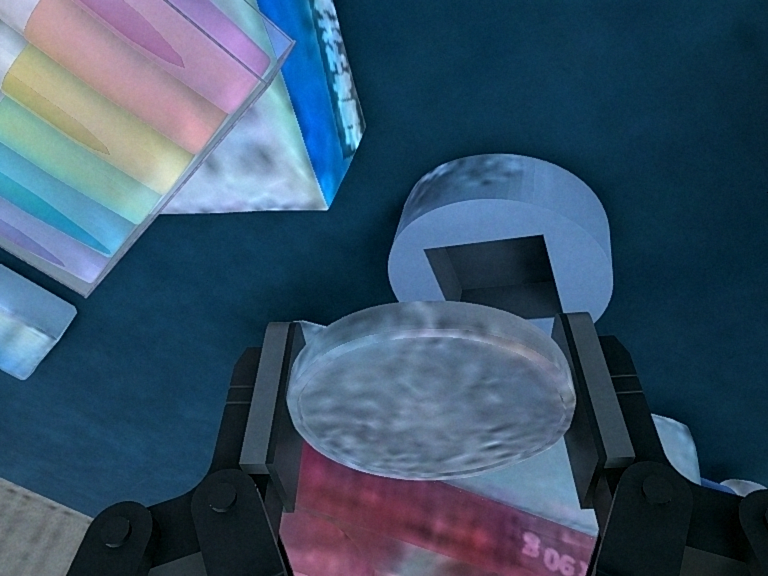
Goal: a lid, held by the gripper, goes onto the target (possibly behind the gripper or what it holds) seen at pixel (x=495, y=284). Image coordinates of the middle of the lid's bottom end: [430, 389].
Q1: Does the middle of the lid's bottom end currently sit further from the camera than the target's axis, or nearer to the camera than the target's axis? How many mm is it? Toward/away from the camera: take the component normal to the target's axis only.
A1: 7.4 mm nearer
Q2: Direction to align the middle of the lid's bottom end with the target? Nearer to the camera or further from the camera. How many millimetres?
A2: 7.4 mm further
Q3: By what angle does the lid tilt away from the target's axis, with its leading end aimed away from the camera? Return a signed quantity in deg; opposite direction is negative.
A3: +1
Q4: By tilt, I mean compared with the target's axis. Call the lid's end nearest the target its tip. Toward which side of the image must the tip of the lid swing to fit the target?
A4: Right
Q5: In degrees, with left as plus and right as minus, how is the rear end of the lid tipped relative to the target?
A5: -11°
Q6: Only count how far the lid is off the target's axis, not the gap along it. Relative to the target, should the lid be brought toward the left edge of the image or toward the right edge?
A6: It should be brought toward the right edge.
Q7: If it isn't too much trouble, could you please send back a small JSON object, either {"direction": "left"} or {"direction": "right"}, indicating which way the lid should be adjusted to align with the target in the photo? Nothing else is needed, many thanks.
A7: {"direction": "right"}
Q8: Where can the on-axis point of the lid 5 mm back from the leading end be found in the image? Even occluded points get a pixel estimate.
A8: [431, 409]
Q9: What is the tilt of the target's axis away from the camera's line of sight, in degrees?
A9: 47
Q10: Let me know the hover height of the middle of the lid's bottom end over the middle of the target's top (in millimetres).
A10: 40.7
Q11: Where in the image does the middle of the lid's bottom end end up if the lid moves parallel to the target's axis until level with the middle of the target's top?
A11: [455, 259]
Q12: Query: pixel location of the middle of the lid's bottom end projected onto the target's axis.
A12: [479, 416]
